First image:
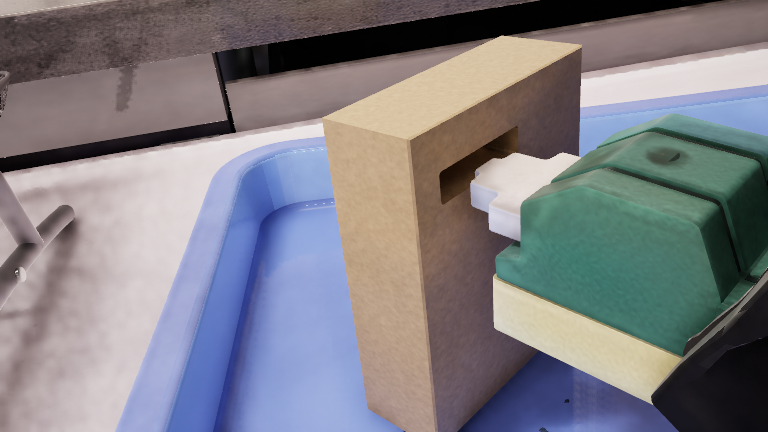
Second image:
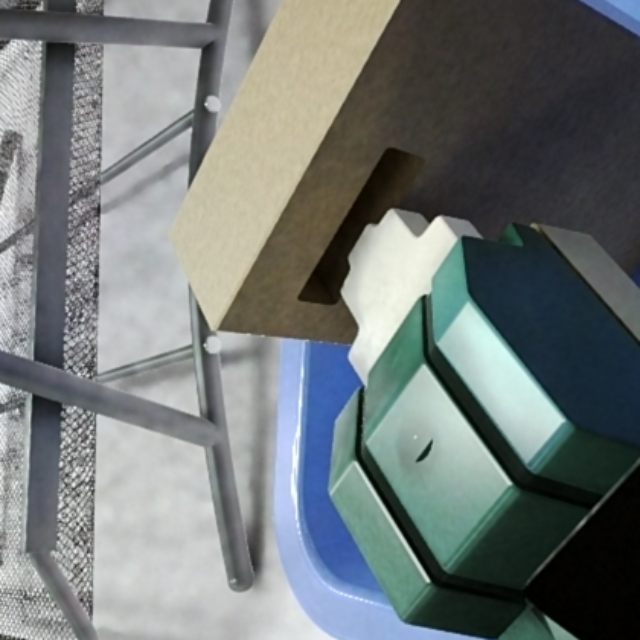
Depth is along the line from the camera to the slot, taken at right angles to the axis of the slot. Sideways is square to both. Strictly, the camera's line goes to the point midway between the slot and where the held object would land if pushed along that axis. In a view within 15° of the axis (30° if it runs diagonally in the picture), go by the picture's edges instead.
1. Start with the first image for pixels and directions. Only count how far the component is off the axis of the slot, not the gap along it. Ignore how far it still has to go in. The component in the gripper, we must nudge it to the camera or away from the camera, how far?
To the camera, 0.7 mm.
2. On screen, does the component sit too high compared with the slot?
No
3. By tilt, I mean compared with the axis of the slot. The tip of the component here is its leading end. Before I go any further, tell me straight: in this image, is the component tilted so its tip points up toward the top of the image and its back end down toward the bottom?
Yes
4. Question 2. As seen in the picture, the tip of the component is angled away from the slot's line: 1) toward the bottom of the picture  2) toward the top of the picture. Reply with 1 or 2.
2
